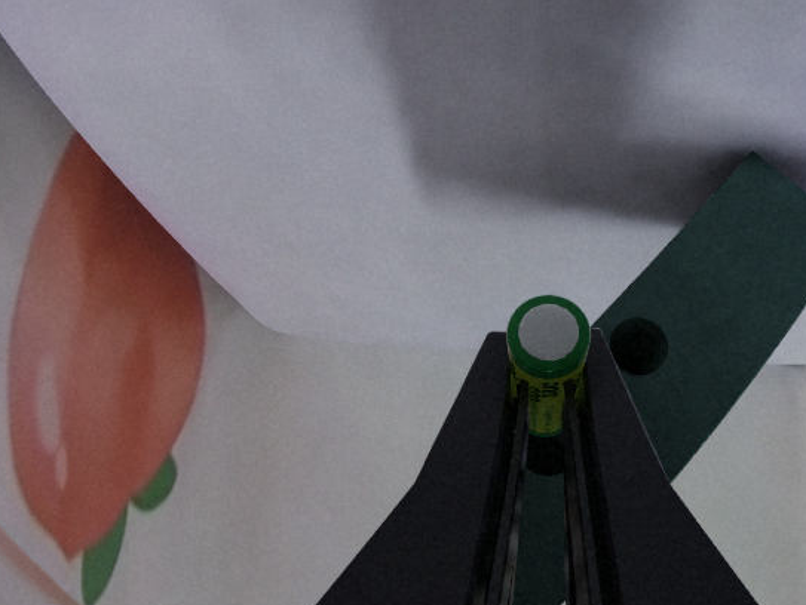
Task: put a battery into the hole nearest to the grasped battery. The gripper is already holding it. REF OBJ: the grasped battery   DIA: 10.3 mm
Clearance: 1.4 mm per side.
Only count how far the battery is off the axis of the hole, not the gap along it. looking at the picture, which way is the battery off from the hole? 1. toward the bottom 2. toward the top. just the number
2
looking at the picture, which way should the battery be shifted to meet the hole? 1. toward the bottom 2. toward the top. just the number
1
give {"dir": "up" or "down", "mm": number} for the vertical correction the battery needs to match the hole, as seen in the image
{"dir": "down", "mm": 4.4}
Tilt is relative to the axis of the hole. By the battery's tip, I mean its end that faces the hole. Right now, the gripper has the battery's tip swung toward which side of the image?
Right
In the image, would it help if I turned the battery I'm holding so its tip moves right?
No
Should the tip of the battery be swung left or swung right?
It should be swung left.
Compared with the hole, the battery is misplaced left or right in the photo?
Left
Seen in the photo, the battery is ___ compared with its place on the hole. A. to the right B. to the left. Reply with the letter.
B
